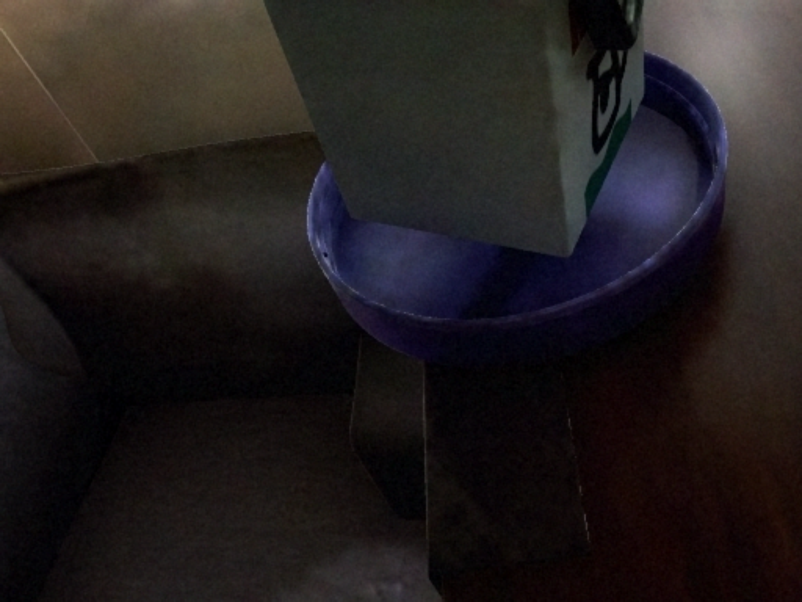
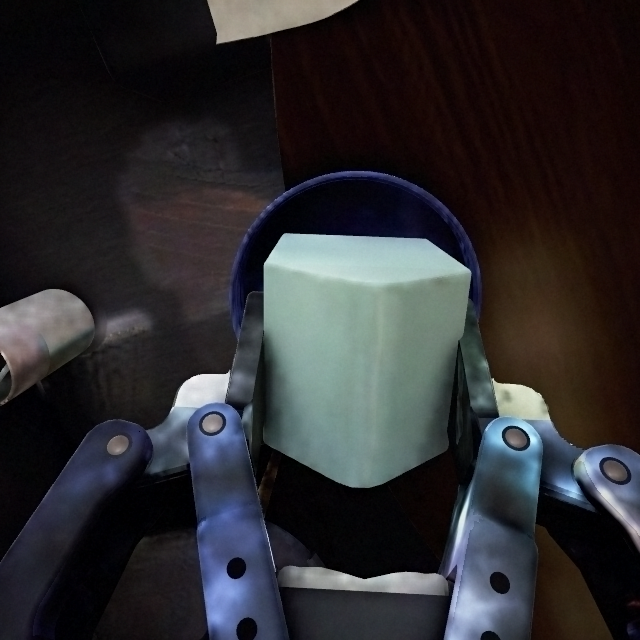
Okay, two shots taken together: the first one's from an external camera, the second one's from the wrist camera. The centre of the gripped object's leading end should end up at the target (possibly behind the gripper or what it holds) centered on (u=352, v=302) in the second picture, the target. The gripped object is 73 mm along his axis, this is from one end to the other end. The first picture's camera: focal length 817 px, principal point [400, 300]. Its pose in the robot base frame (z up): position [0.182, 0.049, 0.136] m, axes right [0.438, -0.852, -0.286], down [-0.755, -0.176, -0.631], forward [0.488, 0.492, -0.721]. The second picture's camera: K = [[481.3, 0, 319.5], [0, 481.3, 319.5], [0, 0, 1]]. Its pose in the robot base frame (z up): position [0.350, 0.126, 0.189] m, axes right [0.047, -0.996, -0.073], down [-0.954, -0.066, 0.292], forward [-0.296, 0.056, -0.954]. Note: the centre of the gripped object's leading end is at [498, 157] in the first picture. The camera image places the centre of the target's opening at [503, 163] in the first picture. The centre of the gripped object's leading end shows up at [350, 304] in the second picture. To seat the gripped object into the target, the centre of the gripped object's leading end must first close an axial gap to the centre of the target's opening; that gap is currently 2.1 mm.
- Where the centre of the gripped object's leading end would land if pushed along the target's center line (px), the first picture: [500, 164]
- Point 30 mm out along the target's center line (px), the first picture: [473, 48]
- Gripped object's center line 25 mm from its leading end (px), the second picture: [354, 326]
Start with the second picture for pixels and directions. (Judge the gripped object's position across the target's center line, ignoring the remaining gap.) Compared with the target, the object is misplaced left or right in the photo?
Left
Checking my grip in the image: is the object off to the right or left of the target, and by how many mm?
Left, 0.6 mm
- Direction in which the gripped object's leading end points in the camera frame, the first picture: [0.24, 0.62, 0.75]
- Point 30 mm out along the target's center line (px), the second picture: [351, 327]
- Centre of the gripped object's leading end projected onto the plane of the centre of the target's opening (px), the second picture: [350, 303]
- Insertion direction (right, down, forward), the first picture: [0.29, 0.63, 0.72]
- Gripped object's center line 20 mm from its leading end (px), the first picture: [483, 83]
